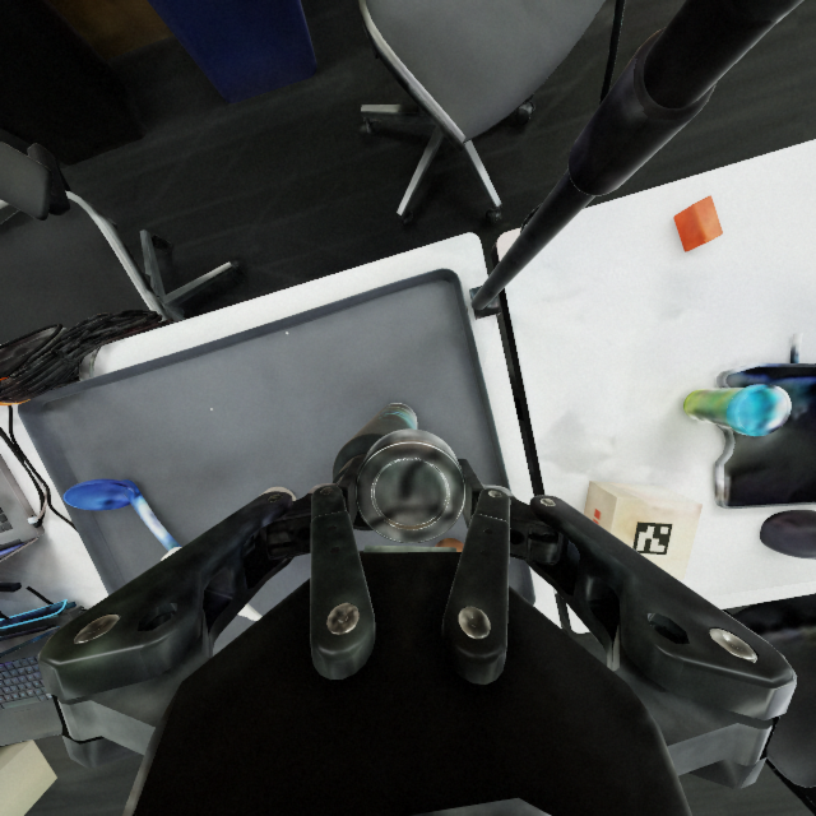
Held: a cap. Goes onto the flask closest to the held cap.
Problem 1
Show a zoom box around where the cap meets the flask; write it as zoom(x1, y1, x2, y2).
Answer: zoom(240, 330, 520, 610)
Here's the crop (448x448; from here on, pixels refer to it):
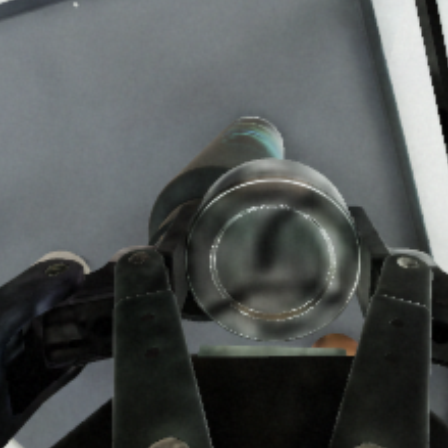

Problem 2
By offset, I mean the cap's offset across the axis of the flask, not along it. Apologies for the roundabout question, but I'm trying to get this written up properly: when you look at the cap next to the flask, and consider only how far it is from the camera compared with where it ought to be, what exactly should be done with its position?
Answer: Move it farther from the camera

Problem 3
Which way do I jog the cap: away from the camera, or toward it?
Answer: away

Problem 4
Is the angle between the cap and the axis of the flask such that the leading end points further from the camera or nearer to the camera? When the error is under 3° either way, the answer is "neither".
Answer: neither

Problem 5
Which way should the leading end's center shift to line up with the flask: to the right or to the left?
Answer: left

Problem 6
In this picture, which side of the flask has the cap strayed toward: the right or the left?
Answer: It has strayed toward the right.

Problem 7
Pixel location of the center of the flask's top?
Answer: [199, 269]

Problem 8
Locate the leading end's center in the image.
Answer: [272, 232]

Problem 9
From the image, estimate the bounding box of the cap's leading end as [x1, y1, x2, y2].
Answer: [196, 158, 349, 301]

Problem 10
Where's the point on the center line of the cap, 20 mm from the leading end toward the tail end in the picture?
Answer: [272, 261]

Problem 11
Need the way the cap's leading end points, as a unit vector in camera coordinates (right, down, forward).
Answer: [0.02, -0.18, 0.98]

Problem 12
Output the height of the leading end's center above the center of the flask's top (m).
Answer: 0.017 m

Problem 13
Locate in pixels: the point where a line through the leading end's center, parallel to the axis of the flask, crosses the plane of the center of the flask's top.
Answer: [274, 215]

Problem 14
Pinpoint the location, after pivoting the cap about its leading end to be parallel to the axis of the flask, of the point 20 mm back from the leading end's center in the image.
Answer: [270, 259]

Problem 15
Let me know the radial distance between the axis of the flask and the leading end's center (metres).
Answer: 0.040 m
